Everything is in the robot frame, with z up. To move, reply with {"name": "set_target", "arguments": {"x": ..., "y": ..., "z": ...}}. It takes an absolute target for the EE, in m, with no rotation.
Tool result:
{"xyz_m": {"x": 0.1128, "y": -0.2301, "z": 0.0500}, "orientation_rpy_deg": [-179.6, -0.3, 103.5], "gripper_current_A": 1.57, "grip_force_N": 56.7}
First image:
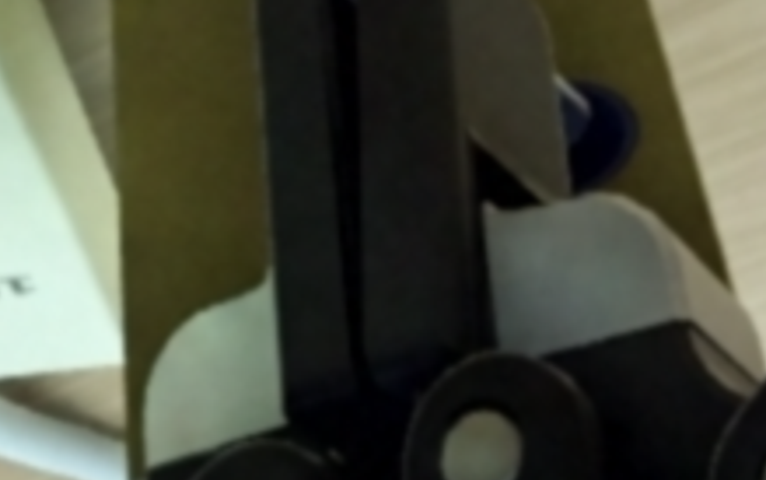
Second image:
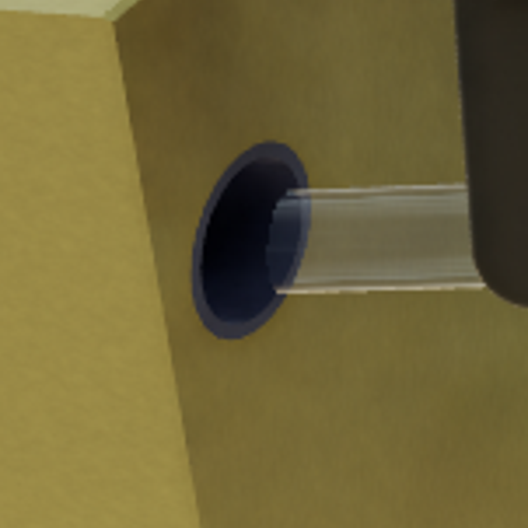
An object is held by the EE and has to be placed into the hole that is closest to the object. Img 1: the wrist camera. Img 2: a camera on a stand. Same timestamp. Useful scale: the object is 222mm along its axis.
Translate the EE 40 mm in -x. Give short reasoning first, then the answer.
Now at {"x": 0.1128, "y": -0.2301, "z": 0.0500}
Move by {"x": -0.0400, "y": 0.0000, "z": 0.0000}
x: 0.1128 - 0.0400 = 0.0728
y: -0.2301 + 0.0000 = -0.2301
z: 0.0500 + 0.0000 = 0.0500
So: {"name": "set_target", "arguments": {"x": 0.0728, "y": -0.2301, "z": 0.0500}}
